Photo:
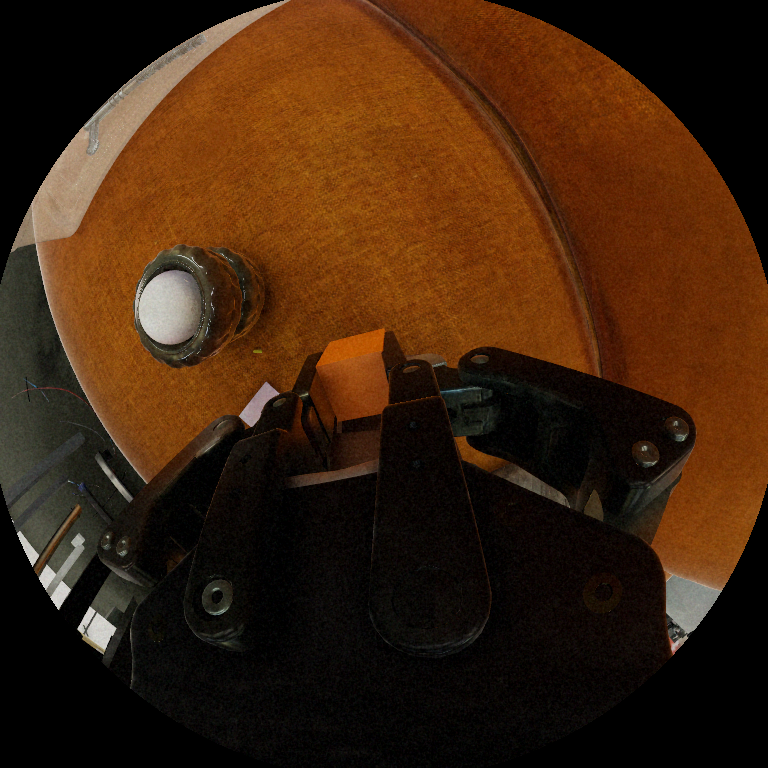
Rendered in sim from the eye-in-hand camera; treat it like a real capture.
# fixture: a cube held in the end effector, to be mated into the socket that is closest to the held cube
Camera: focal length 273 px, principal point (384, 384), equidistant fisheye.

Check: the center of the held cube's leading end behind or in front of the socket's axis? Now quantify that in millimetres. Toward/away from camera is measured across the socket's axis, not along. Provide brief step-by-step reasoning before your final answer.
Leading end at (370, 399), socket at (370, 406)
Gap along the axis ≈ 5.8 mm
Pushed straight in, it lands at (371, 409)
Its miss has a component of 2.8 px toward the viewer
Scale that way ≈ 1.51 px/mm
Offset = 2.8 / 1.51 = 1.9 mm
Answer: In front, 1.9 mm

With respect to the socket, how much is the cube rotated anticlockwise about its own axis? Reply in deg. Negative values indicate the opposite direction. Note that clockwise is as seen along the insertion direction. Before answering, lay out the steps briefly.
Across its leading end, its midline runs from (342, 404) to (398, 393)
Matched to the socket, that would run from (342, 406) to (398, 391)
So it's rolled about 6° clockwise
Answer: -6

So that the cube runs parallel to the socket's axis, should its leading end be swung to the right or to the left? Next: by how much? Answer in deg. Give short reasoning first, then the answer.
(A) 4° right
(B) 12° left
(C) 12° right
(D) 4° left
Leading end at (370, 399)
20 mm back along its center line: (356, 357)
If it were straight, that would be at (367, 359)
The difference has a component of 11.0 px to the left
At about 2.57 px/mm, that's 11.0 / 2.57 = 4.3 mm
Its back end leans asin(4.3 / 20) = 12° that way, so its leading end points to the right
Answer: B

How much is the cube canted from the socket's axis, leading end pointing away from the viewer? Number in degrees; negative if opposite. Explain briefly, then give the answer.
If it were straight, the cube would be seen about 50° from end-on
It's seen about 60° from end-on
Its back end leans 60 - 50 = 10° away from the viewer, so its leading end points toward the viewer
Answer: -10

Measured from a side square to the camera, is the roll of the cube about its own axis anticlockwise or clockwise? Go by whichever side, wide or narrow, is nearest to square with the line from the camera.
Clockwise
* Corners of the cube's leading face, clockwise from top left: (346, 390), (398, 379), (399, 410), (338, 422)
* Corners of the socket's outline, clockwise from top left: (338, 388), (397, 383), (408, 427), (336, 433)
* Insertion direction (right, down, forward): [0.02, 0.79, 0.61]
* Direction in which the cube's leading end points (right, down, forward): [0.25, 0.85, 0.47]
